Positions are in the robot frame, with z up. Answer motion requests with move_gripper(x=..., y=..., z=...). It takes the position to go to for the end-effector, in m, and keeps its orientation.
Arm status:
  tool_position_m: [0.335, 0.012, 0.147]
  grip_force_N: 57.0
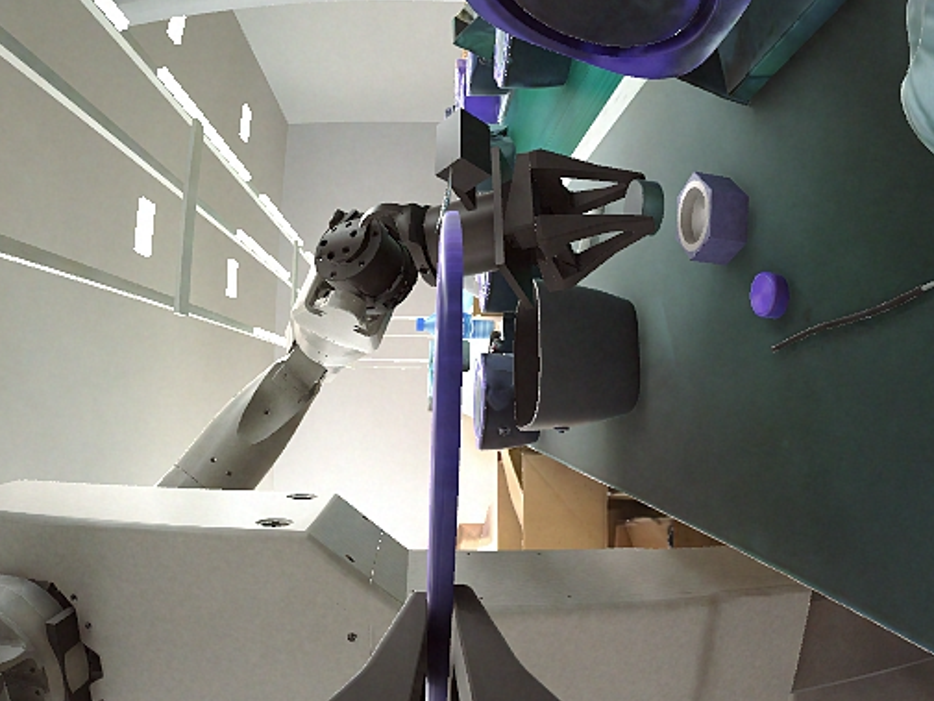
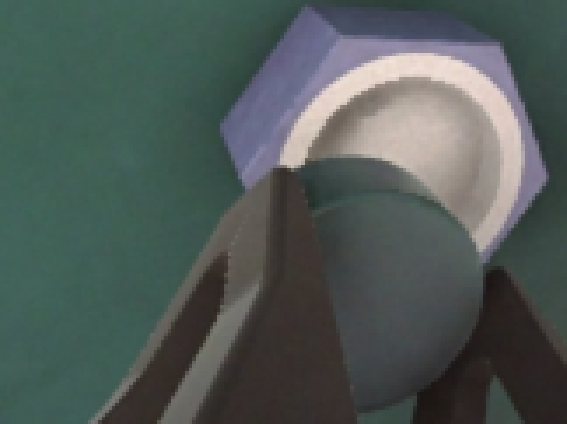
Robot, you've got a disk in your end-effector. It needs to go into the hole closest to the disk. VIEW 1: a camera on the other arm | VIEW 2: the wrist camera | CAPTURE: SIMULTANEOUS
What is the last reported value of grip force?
57.0 N
